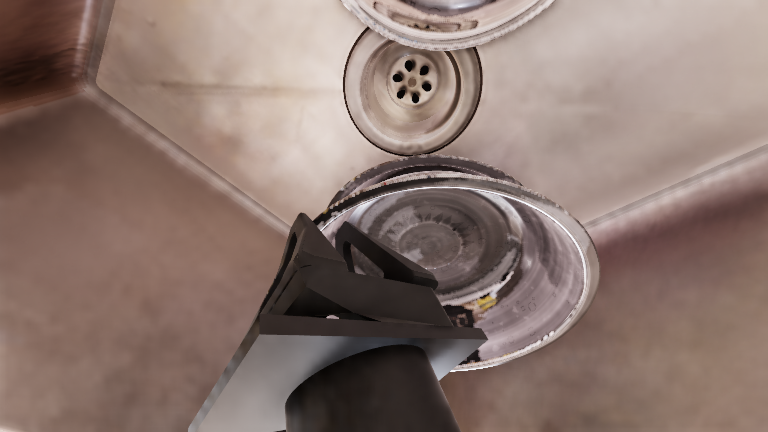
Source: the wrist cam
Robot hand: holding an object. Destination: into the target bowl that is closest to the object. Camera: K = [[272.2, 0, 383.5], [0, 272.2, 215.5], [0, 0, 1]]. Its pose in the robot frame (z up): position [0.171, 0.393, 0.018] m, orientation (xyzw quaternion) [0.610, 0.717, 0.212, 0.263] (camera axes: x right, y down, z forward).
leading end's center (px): (429, 245)
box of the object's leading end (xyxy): [361, 187, 500, 288]
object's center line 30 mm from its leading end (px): (430, 271)
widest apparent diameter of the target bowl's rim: 212 px
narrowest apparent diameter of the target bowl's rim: 147 px
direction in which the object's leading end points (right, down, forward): [0.08, -0.60, 0.80]
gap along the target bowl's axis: 0.0053 m
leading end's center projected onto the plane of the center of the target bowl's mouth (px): (429, 241)
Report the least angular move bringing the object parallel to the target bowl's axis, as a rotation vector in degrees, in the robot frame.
[2, 2, 0]
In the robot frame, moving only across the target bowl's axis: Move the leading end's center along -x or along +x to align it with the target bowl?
+x
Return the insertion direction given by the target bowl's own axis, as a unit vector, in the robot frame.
[0.00, 0.00, -1.00]
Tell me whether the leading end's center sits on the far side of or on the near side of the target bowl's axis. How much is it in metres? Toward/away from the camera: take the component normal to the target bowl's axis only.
near side, 0.0187 m
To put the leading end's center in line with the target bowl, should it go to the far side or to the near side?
far side
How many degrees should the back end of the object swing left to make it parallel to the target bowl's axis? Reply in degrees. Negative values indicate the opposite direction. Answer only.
2.2
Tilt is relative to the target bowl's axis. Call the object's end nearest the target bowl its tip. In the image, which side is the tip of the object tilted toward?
Left
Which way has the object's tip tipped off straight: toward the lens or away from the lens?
Away from the lens, by 1.8°.
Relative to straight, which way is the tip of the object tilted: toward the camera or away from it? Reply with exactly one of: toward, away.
away
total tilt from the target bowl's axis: 2.8 degrees
